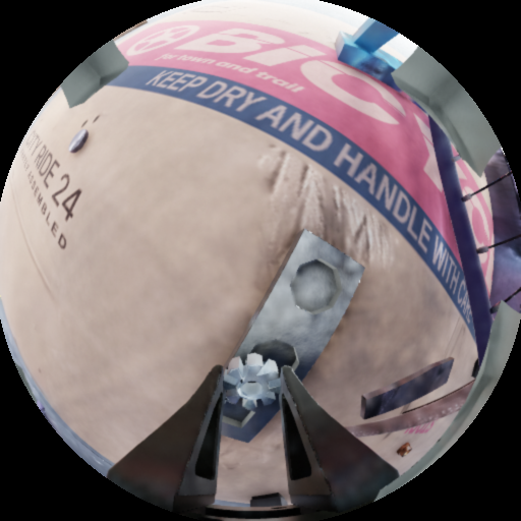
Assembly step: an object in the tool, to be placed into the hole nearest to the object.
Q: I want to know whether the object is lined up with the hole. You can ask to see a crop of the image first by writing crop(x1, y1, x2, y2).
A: crop(170, 260, 320, 410)
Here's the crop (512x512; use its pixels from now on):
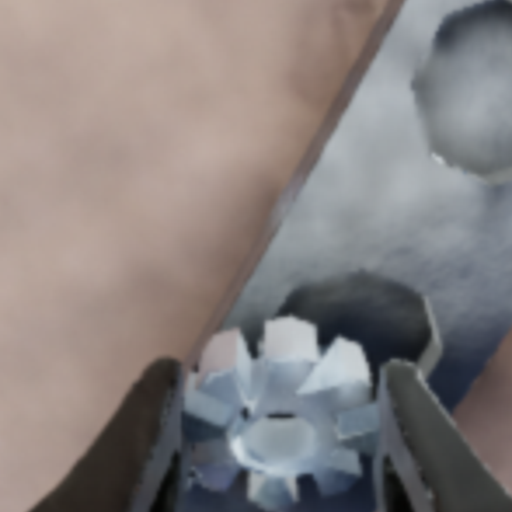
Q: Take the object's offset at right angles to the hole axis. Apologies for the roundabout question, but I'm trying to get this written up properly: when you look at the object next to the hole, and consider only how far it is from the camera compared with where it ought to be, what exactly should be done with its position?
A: Move it closer to the camera
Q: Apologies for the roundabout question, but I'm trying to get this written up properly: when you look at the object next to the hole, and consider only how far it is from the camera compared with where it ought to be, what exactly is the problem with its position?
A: It's too far from the camera
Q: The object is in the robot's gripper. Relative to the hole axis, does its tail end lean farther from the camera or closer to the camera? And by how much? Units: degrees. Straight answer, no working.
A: farther, 2.6°
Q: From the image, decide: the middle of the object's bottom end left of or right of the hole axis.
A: left
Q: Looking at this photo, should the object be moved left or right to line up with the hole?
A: It should be moved right.
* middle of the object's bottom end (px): [280, 395]
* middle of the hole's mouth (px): [351, 352]
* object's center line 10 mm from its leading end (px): [281, 431]
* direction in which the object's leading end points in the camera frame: [-0.05, 0.00, 1.00]
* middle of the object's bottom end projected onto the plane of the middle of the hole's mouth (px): [279, 367]
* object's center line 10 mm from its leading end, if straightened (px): [281, 429]
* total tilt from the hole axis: 2.6°
